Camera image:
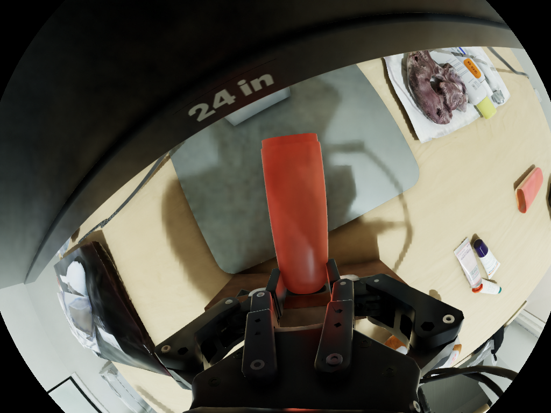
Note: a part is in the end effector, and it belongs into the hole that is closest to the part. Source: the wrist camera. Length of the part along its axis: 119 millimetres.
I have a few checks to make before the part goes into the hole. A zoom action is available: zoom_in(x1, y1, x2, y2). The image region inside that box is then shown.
zoom_in(170, 120, 390, 340)
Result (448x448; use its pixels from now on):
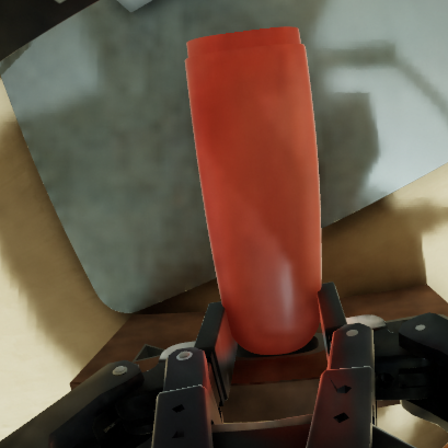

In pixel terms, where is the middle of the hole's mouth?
[275, 346]

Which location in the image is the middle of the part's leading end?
[276, 350]

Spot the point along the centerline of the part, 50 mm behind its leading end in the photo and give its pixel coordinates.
[265, 228]

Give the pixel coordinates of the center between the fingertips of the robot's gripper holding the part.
[275, 314]

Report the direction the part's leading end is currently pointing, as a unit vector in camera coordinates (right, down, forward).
[0.12, 0.99, 0.09]

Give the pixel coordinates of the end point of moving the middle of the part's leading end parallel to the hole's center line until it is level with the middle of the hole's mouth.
[276, 355]

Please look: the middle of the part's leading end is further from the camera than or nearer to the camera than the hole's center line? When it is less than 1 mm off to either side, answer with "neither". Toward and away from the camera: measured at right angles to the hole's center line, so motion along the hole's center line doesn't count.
nearer

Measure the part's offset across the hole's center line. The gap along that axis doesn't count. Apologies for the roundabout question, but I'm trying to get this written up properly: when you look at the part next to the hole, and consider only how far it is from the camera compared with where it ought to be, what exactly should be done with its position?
Move it farther from the camera

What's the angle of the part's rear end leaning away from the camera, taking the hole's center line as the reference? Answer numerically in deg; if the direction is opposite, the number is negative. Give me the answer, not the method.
-3

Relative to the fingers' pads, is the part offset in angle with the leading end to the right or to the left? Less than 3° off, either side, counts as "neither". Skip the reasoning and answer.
left

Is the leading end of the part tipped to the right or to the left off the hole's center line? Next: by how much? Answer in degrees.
left, 1°

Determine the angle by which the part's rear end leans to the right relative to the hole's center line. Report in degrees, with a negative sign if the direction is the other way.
1
